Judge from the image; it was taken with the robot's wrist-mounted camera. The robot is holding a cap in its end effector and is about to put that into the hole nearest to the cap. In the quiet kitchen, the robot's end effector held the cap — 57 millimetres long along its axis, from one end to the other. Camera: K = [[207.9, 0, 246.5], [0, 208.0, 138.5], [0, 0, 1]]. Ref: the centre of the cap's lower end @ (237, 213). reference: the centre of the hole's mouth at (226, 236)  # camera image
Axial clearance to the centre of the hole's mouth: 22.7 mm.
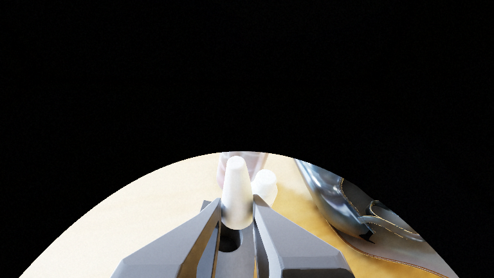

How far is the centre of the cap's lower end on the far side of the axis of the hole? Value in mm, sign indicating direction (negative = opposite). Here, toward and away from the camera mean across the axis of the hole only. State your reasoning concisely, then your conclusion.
Lower end at (237, 213), hole at (226, 236)
Gap along the axis ≈ 22.7 mm
Pushed straight in, it lands at (232, 230)
Its miss has a component of 7.4 px farther from the camera
Scale that way ≈ 1.33 px/mm
Offset = 7.4 / 1.33 = 5.6 mm
Answer: +5.6

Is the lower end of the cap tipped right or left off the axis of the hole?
right

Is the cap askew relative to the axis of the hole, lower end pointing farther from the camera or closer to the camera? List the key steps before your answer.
Lower end at (237, 213)
50 mm back along its center line: (236, 169)
If it were straight, that would be at (253, 163)
The difference has a component of 10.0 px closer to the camera
At about 1.39 px/mm, that's 10.0 / 1.39 = 7.2 mm
Its rear end leans asin(7.2 / 50) = 8° that way, so its lower end points farther from the camera
Answer: farther
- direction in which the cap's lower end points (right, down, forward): [-0.02, 0.70, 0.71]
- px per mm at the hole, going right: 1.4
